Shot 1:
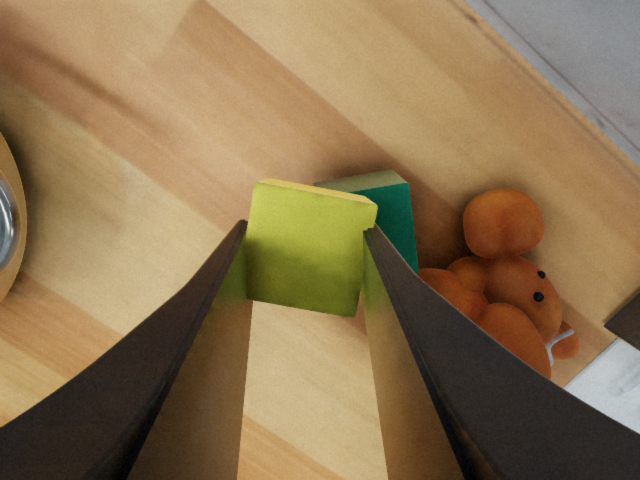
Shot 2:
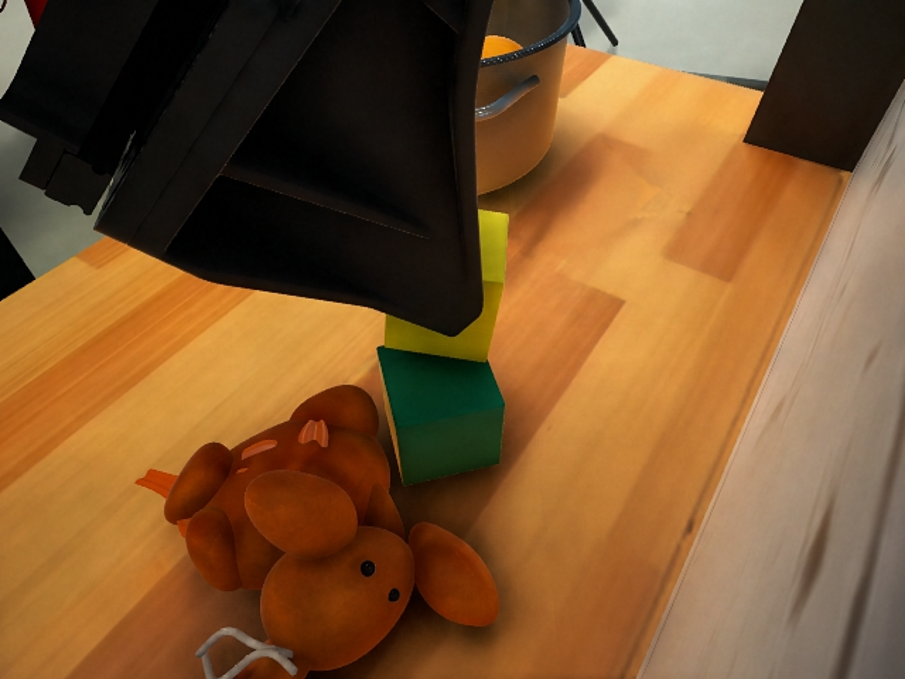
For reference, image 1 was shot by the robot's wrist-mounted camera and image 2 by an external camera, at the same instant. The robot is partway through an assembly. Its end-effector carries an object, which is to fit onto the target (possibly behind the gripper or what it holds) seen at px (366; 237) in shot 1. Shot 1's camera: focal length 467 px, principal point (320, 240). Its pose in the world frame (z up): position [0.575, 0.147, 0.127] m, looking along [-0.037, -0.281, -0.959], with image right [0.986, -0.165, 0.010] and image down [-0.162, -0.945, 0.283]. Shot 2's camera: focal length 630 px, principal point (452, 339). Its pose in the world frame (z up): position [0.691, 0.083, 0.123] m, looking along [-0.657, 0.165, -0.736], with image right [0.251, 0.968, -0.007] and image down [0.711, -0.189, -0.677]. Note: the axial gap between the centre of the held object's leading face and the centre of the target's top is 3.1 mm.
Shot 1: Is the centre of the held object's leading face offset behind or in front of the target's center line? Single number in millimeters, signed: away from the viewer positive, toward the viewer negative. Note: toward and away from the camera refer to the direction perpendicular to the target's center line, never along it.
-5
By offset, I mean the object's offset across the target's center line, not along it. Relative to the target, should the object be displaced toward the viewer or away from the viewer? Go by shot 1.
Away from the viewer
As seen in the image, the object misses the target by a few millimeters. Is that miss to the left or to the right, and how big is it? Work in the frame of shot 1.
To the left, 17 mm
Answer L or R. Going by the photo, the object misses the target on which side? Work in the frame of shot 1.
L
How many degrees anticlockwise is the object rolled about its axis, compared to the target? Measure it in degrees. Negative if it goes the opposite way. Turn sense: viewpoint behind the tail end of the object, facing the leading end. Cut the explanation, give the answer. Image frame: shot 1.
-20
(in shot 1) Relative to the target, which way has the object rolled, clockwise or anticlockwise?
Clockwise
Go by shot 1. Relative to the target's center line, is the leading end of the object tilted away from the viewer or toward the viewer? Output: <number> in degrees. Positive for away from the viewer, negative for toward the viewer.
7
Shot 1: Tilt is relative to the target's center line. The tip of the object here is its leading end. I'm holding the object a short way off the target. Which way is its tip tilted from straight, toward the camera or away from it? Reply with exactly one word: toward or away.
away
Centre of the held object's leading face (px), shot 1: (308, 233)
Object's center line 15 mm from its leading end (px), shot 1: (307, 242)
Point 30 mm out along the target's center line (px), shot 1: (380, 271)
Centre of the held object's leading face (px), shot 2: (440, 318)
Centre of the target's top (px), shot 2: (438, 373)
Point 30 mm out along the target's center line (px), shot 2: (435, 293)
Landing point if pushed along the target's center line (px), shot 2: (441, 326)
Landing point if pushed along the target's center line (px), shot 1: (308, 231)
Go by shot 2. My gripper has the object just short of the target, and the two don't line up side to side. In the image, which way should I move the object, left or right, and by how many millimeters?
Left, 1 mm
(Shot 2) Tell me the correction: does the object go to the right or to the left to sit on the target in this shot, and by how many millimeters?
To the left, 1 millimeter
